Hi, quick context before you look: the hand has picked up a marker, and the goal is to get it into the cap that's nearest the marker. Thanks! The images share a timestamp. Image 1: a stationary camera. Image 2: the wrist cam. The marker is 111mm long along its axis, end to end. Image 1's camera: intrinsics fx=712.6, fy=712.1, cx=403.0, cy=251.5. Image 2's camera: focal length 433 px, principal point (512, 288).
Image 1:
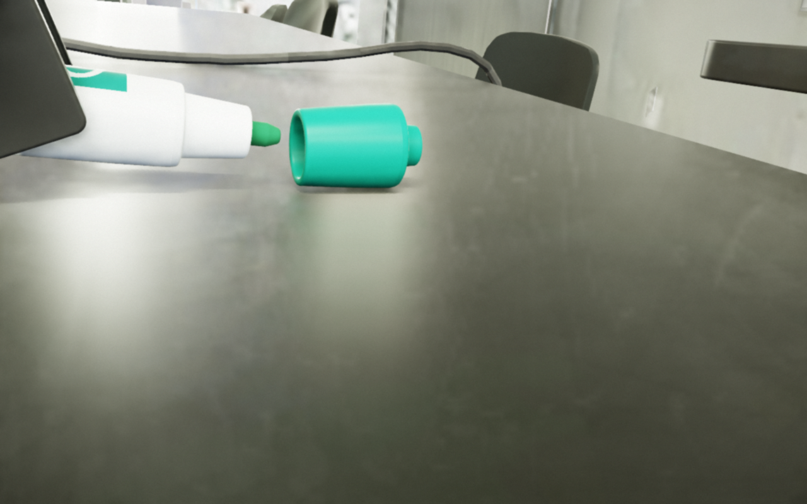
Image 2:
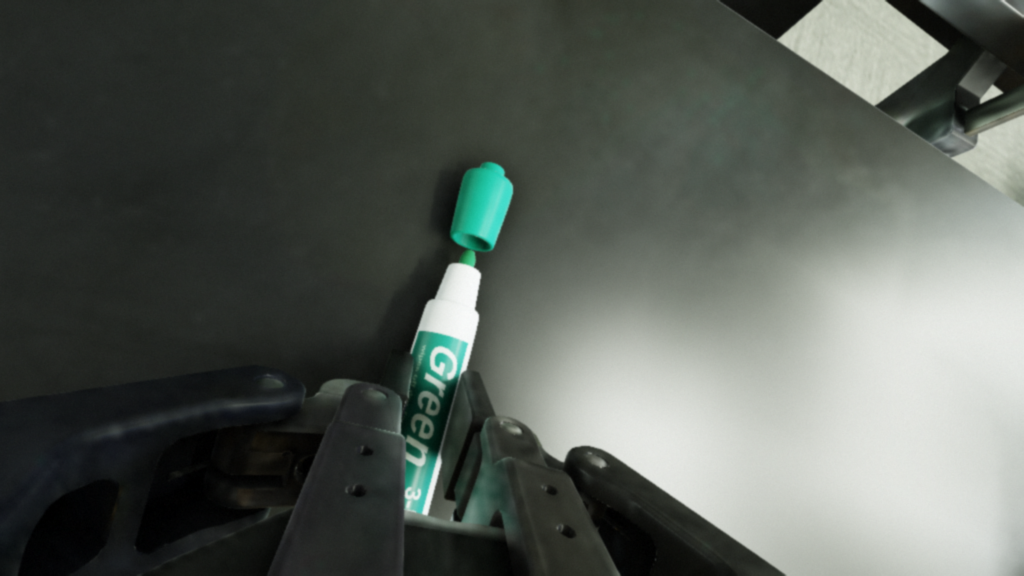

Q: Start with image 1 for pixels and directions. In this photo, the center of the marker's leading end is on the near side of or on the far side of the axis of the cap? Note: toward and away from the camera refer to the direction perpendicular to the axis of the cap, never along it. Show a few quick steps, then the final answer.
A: Image 1: leading end at (279, 136), cap at (297, 147)
Image 2: leading end at (470, 251), cap at (471, 242)
Let g be the gap along the axis, d the offset away from image 1's camera, and s the offset downward in image 1
s ≈ -2.4 mm
In image 1 it looks 3.8 mm out along the axis: 0.97 g + 0.25 d = 3.8
In image 2 it looks 0.4 mm across the axis (right is positive): -1.0 d + 0.08 s = 0.4
Solving: g = 4.1 mm, d = -0.6 mm
Final answer: near side

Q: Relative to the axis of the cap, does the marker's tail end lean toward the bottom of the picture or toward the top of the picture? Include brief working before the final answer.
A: Leading end at (279, 136)
30 mm back along its center line: (131, 119)
If it were straight, that would be at (131, 132)
The difference has a component of 12.9 px toward the top of the picture
At about 5.08 px/mm, that's 12.9 / 5.08 = 2.5 mm
Its tail end leans asin(2.5 / 30) = 5° that way, so its leading end points toward the bottom of the picture
Final answer: up

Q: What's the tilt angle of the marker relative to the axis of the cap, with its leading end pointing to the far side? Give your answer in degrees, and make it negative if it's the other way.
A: 1
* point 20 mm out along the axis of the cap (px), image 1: (203, 145)
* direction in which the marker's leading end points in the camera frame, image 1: [0.91, 0.04, 0.41]
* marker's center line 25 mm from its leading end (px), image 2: (450, 321)
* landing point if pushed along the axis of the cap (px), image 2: (473, 240)
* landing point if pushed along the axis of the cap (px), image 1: (297, 136)

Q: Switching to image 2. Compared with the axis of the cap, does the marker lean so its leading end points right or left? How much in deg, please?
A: 1° left
